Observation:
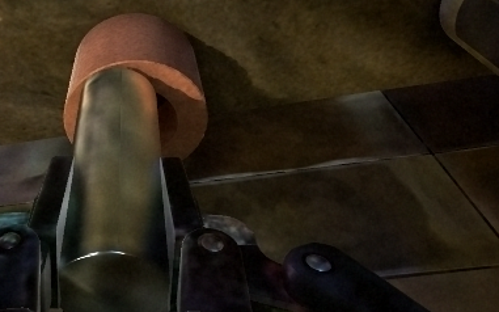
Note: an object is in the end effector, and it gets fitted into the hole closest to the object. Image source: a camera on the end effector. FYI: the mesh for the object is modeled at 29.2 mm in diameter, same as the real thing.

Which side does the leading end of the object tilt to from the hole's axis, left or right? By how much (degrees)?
0 deg
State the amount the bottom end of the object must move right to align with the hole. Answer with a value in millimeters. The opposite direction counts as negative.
+7
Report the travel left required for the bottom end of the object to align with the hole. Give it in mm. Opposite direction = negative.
-7
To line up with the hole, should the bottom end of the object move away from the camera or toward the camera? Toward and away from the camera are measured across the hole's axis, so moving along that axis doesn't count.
Away
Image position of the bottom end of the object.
(118, 99)
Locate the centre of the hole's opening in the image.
(135, 123)
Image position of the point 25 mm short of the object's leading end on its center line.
(116, 142)
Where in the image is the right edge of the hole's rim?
(178, 123)
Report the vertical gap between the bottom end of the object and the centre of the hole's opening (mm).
2
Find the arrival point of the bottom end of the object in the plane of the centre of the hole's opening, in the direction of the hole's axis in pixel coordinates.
(118, 96)
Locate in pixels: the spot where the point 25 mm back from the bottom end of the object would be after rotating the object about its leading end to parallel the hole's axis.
(116, 143)
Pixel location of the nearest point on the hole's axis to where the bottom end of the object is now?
(135, 126)
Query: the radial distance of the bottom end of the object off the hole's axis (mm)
15
